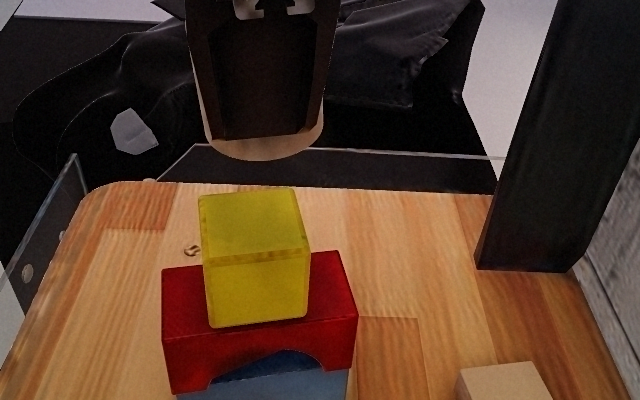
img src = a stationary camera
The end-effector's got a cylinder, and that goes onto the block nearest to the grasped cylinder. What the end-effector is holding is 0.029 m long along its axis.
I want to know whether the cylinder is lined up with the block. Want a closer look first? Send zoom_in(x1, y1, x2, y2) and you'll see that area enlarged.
zoom_in(90, 50, 380, 340)
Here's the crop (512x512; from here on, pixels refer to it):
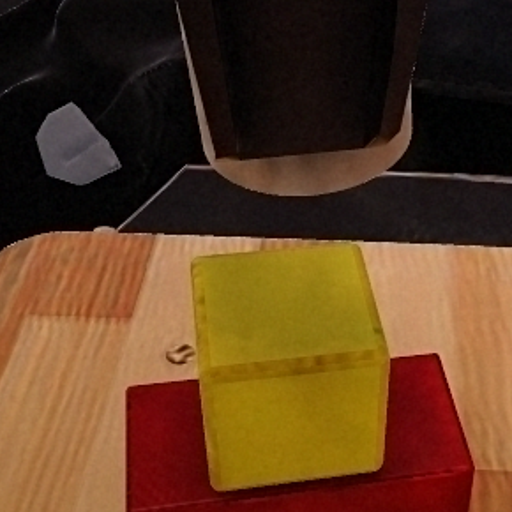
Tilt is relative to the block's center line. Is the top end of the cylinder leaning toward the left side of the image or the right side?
Left side
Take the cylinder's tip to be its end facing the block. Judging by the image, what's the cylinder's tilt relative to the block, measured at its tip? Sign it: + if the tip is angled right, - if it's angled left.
4°
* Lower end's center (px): (308, 136)
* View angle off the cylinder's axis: 57°
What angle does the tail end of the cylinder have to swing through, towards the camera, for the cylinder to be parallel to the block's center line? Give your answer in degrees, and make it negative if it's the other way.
0
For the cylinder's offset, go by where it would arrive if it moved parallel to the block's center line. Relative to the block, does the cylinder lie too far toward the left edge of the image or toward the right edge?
It lies too far toward the right edge.
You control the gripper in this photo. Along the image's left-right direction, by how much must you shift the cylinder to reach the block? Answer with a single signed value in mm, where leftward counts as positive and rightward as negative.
+4.2 mm
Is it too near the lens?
Yes
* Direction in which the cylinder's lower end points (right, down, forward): [0.03, 0.76, 0.65]
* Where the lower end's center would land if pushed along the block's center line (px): (312, 306)
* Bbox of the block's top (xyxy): [189, 236, 391, 374]
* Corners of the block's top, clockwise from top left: (189, 253), (358, 236), (391, 350), (200, 374)
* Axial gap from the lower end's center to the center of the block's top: 32.2 mm
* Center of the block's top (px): (285, 299)
